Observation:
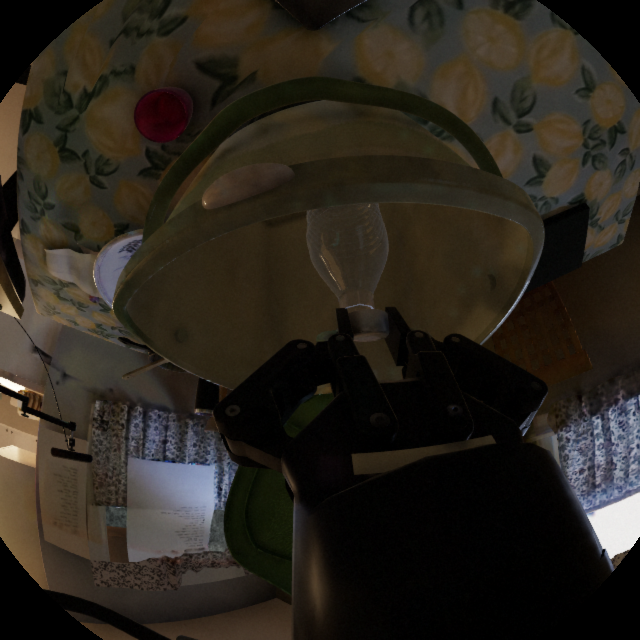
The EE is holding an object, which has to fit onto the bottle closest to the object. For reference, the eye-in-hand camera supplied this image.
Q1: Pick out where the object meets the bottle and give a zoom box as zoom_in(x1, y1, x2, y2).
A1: zoom_in(320, 250, 420, 350)
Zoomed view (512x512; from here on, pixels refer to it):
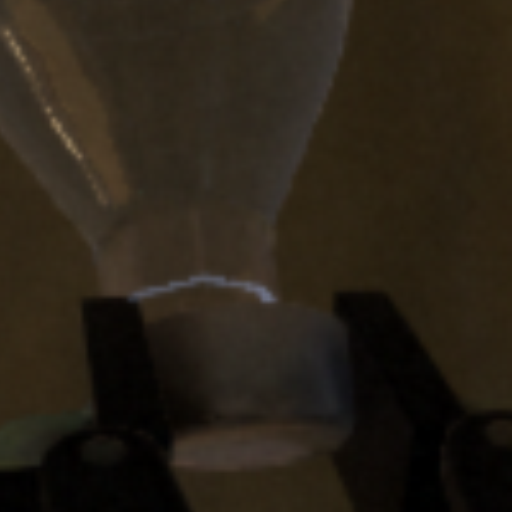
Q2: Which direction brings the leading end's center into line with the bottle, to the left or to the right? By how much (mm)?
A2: Left, 5.1 mm
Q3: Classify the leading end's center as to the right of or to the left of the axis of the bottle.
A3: Right
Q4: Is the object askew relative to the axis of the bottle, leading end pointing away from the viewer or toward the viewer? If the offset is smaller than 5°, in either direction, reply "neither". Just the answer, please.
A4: Toward
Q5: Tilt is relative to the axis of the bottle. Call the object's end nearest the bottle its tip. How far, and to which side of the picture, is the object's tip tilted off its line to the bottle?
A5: 3° to the right
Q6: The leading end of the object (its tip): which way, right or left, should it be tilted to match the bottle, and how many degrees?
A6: Left, 3°
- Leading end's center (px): (237,336)
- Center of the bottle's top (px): (194,322)
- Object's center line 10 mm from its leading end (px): (242,414)
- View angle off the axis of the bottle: 61°
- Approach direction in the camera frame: [-0.04, -0.88, 0.47]
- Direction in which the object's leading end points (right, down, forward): [-0.02, -0.95, 0.30]
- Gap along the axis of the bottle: 3.6 mm
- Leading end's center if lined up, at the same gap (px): (197,348)
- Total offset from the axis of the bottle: 5.4 mm
